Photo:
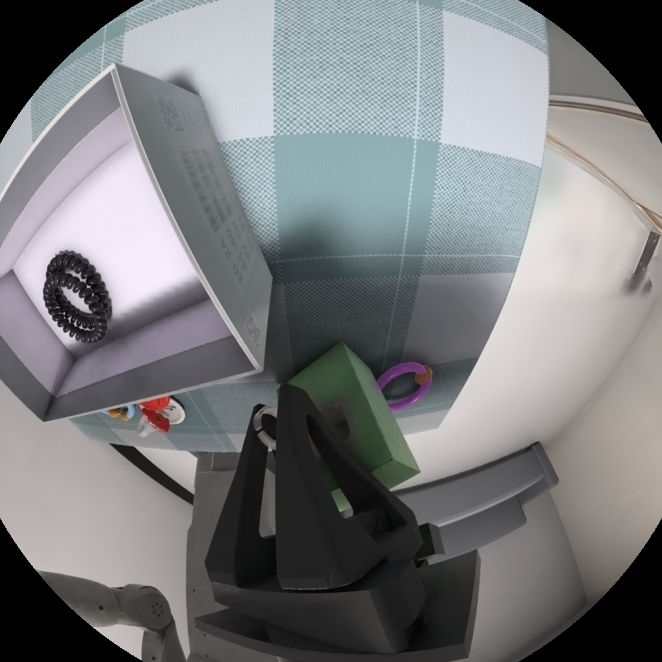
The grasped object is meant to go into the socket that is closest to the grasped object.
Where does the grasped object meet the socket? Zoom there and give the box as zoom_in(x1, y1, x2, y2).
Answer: zoom_in(230, 330, 380, 480)
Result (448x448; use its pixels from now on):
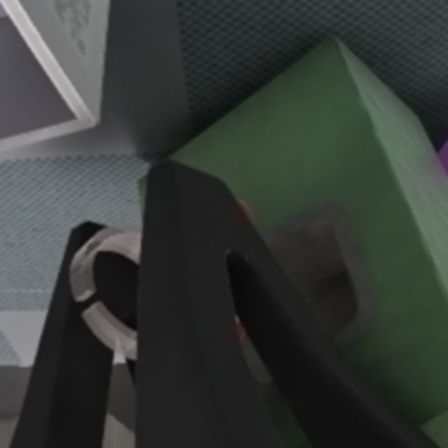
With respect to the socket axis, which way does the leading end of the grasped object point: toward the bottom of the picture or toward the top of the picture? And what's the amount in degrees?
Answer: 26° up
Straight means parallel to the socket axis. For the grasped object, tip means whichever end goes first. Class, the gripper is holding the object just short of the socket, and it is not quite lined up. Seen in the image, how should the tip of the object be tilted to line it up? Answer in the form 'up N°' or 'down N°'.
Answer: down 26°
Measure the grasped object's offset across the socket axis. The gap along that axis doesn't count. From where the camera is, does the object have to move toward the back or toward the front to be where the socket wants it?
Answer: front
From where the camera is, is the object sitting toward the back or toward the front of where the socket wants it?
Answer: back
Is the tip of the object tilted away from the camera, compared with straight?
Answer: Yes
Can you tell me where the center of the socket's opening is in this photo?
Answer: (285, 298)
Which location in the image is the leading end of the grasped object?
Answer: (231, 270)
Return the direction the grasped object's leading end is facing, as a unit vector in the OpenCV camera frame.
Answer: [0.55, 0.13, 0.83]
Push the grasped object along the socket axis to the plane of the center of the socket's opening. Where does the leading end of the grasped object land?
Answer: (278, 296)
